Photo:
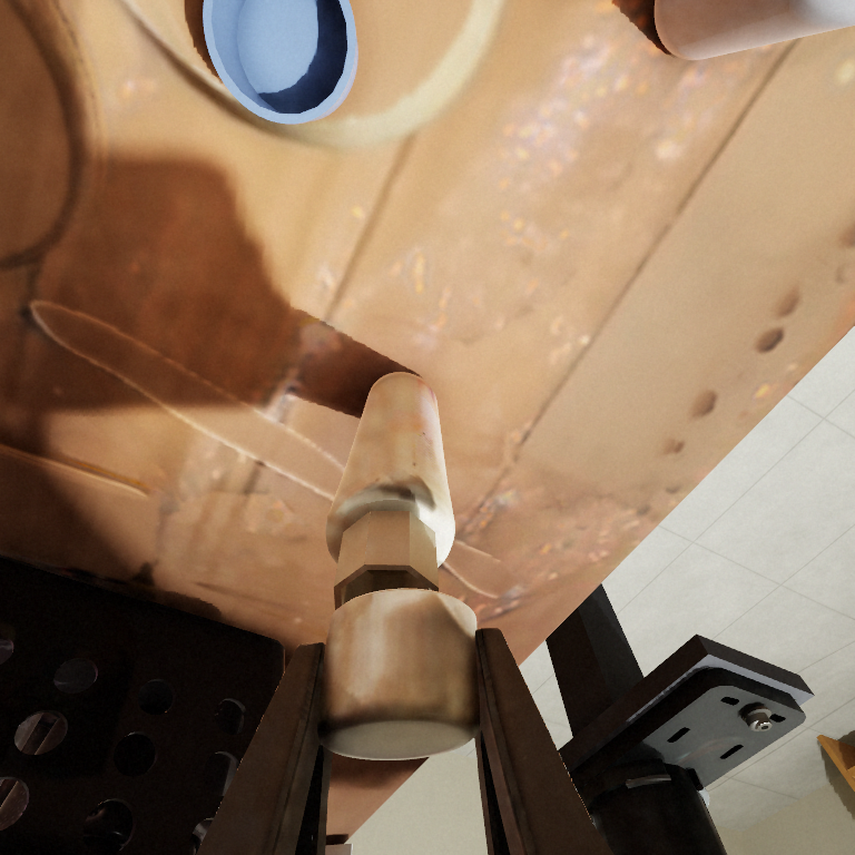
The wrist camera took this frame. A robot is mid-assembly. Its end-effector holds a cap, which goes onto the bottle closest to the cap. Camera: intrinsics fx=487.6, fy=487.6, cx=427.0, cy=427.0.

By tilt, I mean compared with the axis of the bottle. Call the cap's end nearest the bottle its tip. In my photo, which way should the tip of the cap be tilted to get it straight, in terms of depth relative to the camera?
Away from the camera
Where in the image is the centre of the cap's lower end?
(403, 619)
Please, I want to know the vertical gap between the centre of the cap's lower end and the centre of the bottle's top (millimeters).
6.3
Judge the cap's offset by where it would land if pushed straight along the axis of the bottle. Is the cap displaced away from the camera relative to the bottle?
No
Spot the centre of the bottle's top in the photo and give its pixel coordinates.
(386, 602)
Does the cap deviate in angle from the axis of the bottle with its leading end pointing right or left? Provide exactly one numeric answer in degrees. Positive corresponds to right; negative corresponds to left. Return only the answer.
0
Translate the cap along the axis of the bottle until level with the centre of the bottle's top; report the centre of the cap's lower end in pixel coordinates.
(403, 593)
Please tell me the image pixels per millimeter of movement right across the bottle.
4.9
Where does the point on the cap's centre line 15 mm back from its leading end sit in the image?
(400, 706)
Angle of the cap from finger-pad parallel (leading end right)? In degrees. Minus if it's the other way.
3
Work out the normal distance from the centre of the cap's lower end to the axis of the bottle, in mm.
4.4
